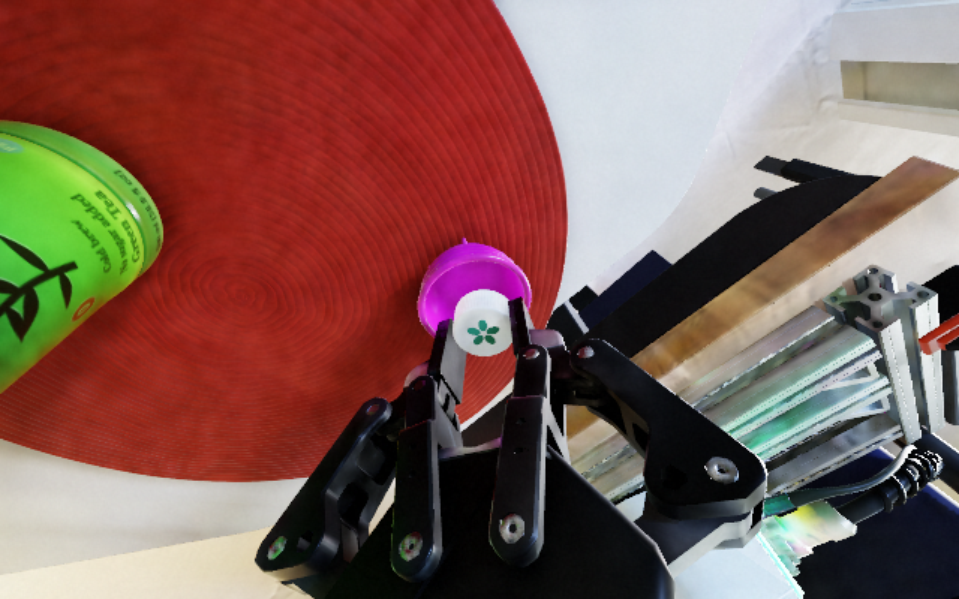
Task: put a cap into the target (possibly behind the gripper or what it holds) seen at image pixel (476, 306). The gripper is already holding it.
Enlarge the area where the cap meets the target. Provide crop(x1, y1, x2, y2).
crop(380, 180, 580, 380)
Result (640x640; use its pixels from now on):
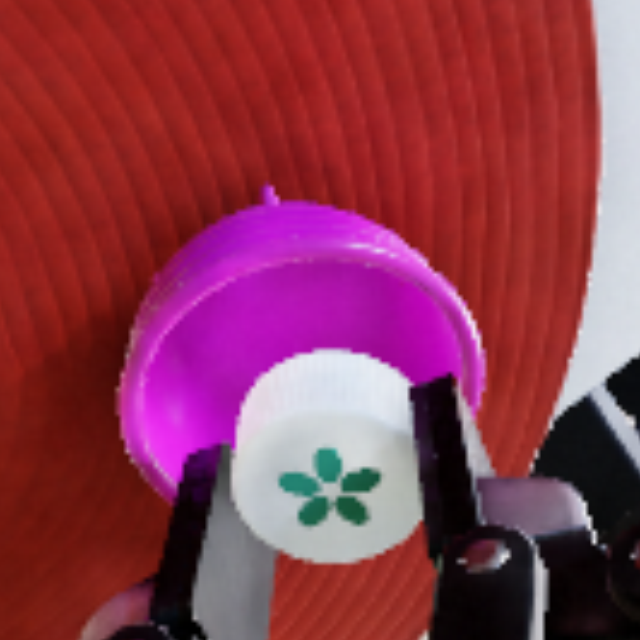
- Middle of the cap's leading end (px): (333, 428)
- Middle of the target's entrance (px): (307, 405)
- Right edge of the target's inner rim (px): (466, 355)
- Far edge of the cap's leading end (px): (353, 500)
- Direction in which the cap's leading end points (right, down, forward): [0.03, -0.53, 0.84]
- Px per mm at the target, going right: 6.2
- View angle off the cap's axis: 35°
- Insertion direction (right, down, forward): [-0.19, -0.57, 0.80]
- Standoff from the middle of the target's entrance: 5.7 mm
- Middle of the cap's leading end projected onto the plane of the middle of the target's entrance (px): (326, 407)
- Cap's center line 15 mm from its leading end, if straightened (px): (353, 490)
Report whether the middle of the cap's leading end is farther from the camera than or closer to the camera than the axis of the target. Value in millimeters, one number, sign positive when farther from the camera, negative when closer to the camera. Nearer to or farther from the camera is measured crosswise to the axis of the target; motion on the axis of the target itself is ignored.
1.5
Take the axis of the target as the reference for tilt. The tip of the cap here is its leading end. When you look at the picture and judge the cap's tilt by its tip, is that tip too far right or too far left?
The tip is too far right.
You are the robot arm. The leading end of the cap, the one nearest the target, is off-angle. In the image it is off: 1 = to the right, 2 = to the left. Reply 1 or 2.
1
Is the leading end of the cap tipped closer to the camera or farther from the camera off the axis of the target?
Farther
